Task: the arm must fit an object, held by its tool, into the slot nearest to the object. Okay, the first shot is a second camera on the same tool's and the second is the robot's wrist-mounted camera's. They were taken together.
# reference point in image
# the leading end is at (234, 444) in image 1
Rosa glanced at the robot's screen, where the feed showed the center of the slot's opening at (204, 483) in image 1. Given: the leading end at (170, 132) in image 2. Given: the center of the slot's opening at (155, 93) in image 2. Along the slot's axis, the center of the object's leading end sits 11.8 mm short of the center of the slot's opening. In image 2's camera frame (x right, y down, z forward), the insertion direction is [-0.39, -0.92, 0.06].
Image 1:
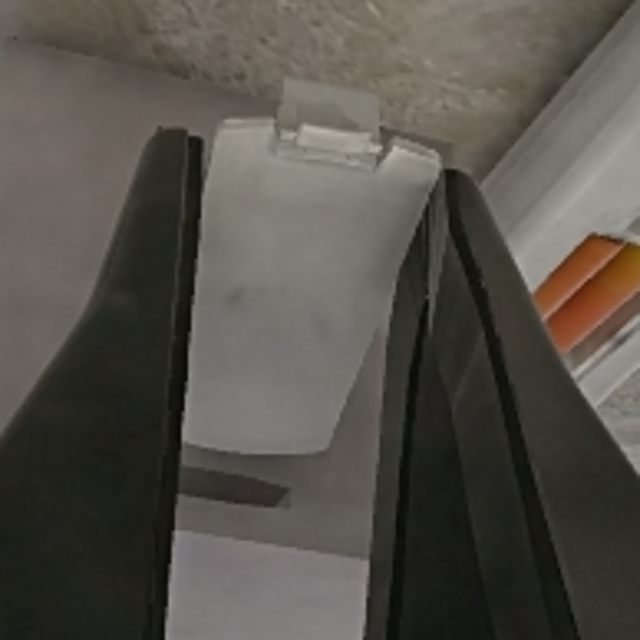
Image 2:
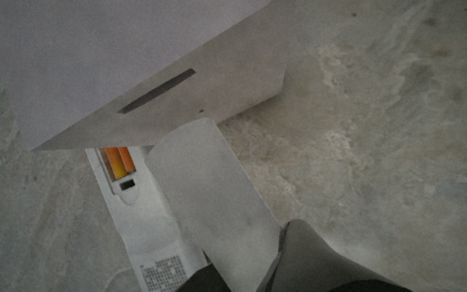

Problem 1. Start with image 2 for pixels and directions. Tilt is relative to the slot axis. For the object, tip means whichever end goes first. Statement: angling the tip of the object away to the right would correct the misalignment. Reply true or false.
true
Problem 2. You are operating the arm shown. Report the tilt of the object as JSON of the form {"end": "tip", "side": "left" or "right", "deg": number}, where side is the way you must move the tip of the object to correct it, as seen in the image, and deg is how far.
{"end": "tip", "side": "right", "deg": 11}
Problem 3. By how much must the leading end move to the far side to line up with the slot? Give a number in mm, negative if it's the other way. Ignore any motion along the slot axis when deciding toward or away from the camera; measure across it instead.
-1.7
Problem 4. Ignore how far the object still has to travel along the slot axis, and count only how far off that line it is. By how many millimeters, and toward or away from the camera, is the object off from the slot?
1.7 mm away from the camera.
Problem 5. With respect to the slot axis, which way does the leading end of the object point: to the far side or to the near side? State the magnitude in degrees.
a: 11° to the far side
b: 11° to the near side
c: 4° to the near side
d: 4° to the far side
c
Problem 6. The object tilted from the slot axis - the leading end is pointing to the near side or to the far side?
Near side
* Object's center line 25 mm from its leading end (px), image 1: (269, 336)
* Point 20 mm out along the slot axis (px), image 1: (246, 430)
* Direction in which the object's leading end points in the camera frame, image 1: [-0.20, 0.74, 0.64]
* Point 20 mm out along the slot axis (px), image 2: (181, 158)
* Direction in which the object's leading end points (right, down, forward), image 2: [-0.54, -0.84, -0.06]
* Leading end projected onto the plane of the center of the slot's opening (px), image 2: (156, 95)
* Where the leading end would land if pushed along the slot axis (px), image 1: (210, 475)
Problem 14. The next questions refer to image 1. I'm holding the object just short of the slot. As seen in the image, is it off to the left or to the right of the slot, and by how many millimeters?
To the right, 0.9 mm
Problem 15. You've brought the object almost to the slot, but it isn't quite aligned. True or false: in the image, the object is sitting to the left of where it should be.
False
